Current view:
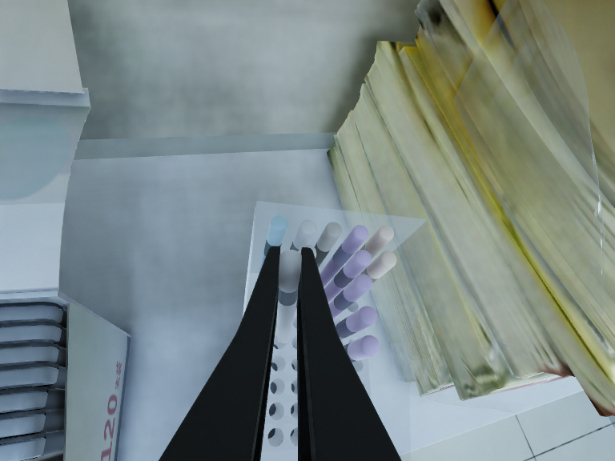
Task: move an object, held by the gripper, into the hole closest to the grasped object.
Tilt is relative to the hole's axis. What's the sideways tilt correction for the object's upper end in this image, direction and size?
Right, 7°

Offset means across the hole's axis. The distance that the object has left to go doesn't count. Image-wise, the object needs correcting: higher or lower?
Lower

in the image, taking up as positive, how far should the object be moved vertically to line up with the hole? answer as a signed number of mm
-2.9 mm

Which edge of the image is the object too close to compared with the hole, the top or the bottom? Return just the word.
top

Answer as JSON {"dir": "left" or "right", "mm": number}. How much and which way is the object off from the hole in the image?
{"dir": "right", "mm": 2.7}
